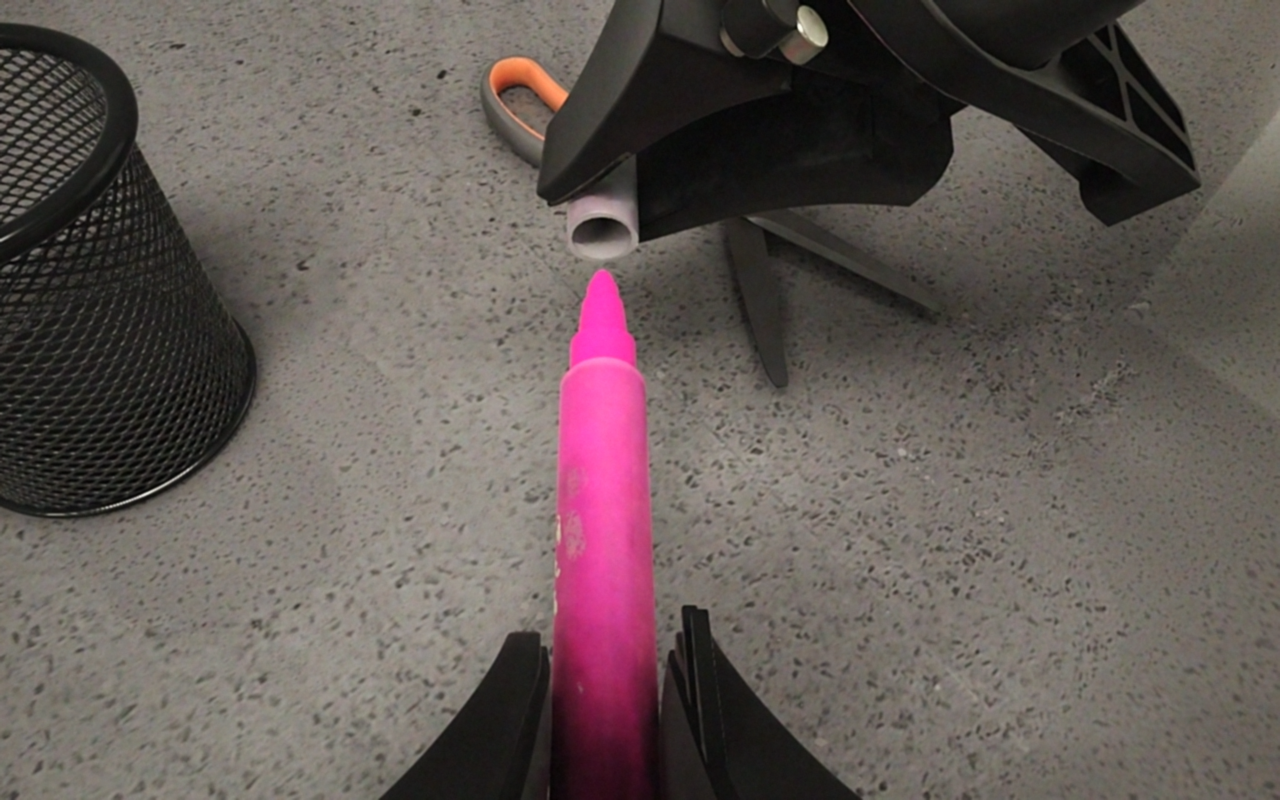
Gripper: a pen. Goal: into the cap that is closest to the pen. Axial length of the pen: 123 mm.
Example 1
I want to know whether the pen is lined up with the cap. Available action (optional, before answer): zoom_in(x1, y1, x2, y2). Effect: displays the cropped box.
zoom_in(440, 80, 800, 440)
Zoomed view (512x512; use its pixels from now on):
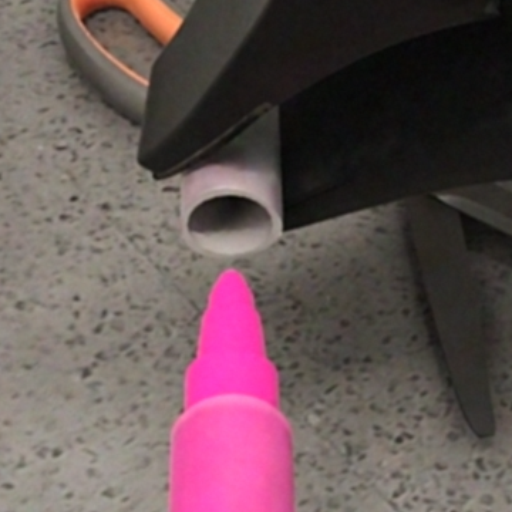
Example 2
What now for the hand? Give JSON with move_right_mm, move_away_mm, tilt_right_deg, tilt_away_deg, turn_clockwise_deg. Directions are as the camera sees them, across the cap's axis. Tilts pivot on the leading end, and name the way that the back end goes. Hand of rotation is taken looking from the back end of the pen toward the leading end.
{"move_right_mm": 0.0, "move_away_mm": 8.1, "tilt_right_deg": 0, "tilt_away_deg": 0, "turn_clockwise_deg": 0}
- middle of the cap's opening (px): [230, 225]
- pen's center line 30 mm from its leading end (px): [232, 463]
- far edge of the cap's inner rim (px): [230, 254]
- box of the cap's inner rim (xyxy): [187, 194, 272, 253]
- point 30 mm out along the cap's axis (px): [232, 392]
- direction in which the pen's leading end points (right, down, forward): [-0.03, -0.85, 0.53]
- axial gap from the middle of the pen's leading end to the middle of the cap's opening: 16.1 mm
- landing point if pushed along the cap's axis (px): [229, 185]
